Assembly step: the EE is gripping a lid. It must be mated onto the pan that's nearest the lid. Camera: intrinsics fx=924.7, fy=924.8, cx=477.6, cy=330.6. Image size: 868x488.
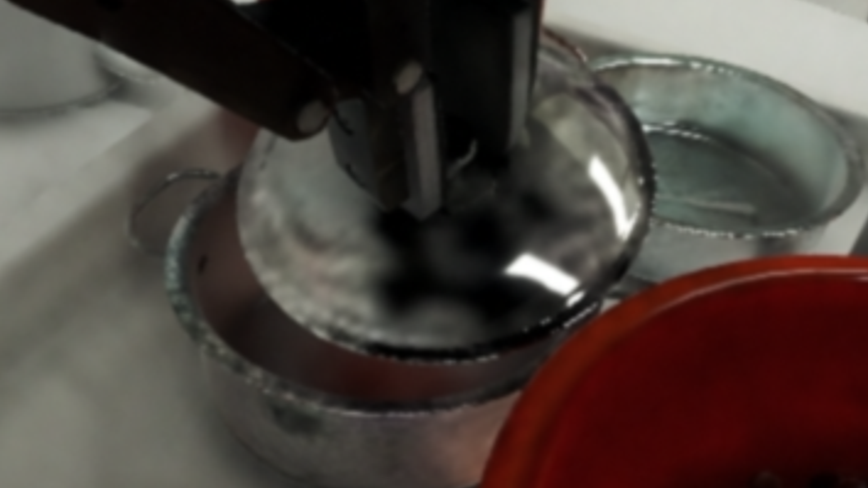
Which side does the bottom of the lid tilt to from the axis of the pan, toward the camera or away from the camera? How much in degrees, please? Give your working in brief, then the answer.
If it were straight, the lid would be seen about 55° from end-on
It's seen about 39° from end-on
Its top leans 55 - 39 = 16° toward the camera, so its bottom points away from the camera
Answer: Away, 16°
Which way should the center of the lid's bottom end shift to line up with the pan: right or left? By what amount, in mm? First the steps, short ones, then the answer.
Bottom at (444, 180), pan at (391, 250)
Gap along the axis ≈ 18.4 mm
Pushed straight on, it lands at (440, 247)
Its miss has a component of 48.8 px right
Scale that way ≈ 4.38 px/mm
Offset = 48.8 / 4.38 = 11.1 mm
Answer: Left, 11.1 mm
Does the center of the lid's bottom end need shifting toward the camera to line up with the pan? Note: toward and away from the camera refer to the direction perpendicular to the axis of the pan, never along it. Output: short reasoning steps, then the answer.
Bottom at (444, 180), pan at (391, 250)
Gap along the axis ≈ 18.4 mm
Pushed straight on, it lands at (440, 247)
Its miss has a component of 6.3 px away from the camera
Scale that way ≈ 2.76 px/mm
Offset = 6.3 / 2.76 = 2.3 mm
Answer: Yes
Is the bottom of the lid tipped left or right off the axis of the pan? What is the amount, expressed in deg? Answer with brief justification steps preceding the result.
Bottom at (444, 180)
10 mm back along its center line: (440, 150)
If it were straight, that would be at (447, 141)
The difference has a component of 7.3 px left
At about 4.81 px/mm, that's 7.3 / 4.81 = 1.5 mm
Its top leans asin(1.5 / 10) = 9° that way, so its bottom points right
Answer: Right, 9°
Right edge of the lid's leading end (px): (655, 173)
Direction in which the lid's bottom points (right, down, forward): [0.06, 0.50, 0.87]
